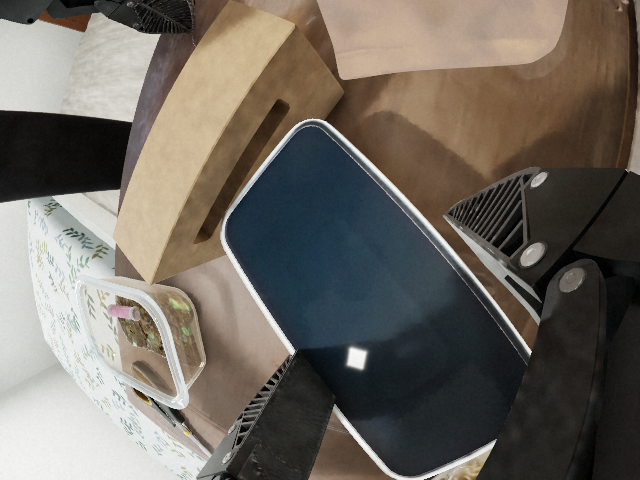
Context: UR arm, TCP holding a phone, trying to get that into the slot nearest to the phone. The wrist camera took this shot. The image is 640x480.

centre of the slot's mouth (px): (237, 176)
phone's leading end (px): (261, 173)
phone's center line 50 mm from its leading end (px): (320, 251)
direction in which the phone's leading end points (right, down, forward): [-0.58, -0.74, 0.34]
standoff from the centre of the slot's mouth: 6 mm
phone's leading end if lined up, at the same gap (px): (246, 184)
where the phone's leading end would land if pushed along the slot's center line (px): (253, 166)
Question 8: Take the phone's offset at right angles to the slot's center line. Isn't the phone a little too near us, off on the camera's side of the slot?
No
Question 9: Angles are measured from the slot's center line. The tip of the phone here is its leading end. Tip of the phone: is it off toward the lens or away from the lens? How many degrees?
Away from the lens, 14°
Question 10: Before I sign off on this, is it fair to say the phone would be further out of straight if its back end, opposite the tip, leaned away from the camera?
No
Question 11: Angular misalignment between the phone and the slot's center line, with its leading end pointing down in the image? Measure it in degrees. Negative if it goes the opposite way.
-11
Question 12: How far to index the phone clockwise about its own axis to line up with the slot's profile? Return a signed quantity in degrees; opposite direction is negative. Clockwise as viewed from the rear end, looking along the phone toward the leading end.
-1
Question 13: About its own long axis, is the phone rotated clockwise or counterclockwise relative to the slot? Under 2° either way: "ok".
ok
